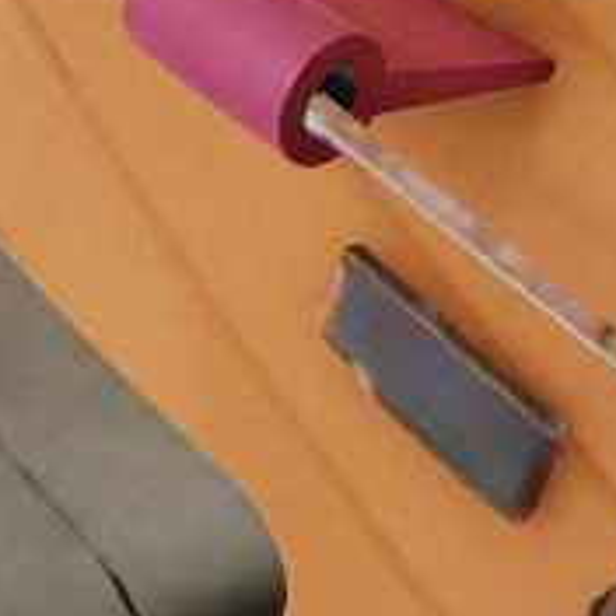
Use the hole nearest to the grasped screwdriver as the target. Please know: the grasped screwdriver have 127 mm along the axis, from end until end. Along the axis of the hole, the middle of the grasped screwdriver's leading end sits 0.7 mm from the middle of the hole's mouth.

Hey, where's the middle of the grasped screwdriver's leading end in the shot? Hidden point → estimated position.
x=311, y=107

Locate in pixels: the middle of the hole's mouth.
x=334, y=102

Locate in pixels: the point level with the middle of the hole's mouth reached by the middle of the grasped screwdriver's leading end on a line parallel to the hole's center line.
x=308, y=105

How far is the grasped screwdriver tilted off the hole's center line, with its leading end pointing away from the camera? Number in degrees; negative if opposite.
-2.6

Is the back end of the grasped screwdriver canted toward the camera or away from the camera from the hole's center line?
Away

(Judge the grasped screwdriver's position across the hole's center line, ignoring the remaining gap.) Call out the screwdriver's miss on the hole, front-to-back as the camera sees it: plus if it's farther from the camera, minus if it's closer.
-4.7 mm

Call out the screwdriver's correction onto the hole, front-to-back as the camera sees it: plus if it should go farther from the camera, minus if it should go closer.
+4.7 mm

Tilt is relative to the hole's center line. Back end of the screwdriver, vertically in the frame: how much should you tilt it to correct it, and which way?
4.1°, up

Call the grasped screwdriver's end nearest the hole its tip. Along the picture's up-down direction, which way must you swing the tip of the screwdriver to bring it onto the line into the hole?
Downward
